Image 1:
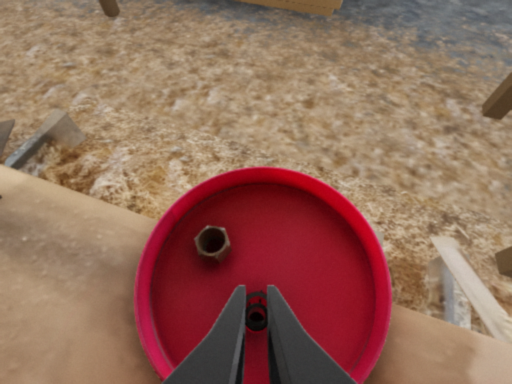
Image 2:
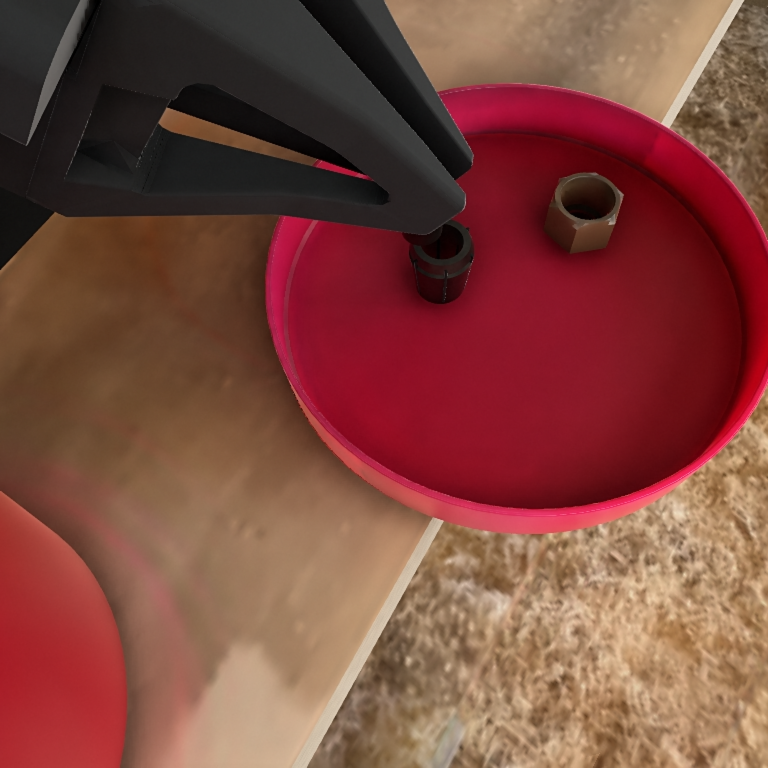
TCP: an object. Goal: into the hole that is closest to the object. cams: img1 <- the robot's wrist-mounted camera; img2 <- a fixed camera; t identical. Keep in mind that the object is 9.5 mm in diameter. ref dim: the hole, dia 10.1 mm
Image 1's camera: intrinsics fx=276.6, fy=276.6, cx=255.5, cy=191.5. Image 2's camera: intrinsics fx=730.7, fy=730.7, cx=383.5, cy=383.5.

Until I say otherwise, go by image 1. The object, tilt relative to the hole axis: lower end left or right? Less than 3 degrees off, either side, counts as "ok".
ok

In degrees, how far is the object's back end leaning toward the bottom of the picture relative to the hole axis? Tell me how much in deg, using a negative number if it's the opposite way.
+1

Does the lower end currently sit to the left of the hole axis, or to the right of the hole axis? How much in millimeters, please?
left, 0.5 mm

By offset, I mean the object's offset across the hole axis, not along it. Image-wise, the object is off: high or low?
Low
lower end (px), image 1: (256, 320)
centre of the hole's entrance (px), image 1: (257, 308)
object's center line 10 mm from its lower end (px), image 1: (256, 318)
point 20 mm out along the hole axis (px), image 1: (256, 300)
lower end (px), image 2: (421, 229)
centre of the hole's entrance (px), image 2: (441, 241)
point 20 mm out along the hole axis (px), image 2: (444, 183)
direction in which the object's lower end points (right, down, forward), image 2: [0.06, 0.41, 0.91]
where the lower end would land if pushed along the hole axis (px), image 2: (421, 237)
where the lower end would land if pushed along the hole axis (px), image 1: (256, 321)
